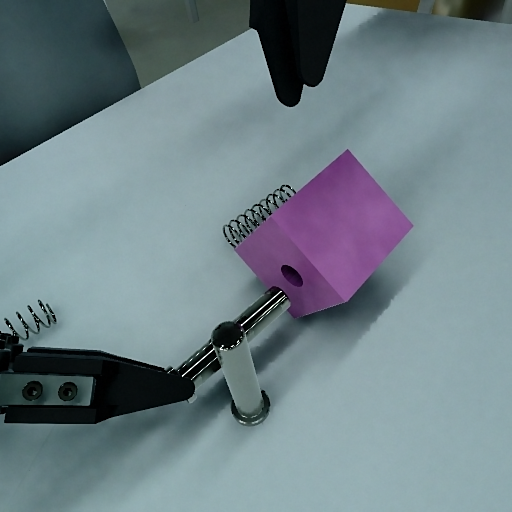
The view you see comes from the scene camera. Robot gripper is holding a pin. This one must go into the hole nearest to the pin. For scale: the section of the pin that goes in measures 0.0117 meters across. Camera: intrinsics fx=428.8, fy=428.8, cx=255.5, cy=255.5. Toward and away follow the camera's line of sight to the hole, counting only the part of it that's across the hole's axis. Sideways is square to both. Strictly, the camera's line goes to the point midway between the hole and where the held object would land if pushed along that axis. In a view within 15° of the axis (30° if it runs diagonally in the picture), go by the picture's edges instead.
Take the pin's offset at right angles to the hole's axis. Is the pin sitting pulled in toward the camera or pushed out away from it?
Pushed out away from the camera, 4.0 mm.

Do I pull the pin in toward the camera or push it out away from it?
Pull it in toward the camera, 4.0 mm.

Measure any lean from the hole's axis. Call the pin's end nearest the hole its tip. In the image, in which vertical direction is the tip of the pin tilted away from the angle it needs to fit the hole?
Down

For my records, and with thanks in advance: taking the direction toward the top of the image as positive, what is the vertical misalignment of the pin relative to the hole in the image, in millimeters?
-3.1 mm

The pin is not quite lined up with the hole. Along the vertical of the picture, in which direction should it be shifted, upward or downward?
Upward

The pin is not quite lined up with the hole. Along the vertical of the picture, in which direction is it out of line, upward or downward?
Downward

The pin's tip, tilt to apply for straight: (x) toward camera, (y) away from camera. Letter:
y

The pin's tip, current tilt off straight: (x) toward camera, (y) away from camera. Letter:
x

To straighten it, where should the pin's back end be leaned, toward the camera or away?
It should be leaned toward the camera.
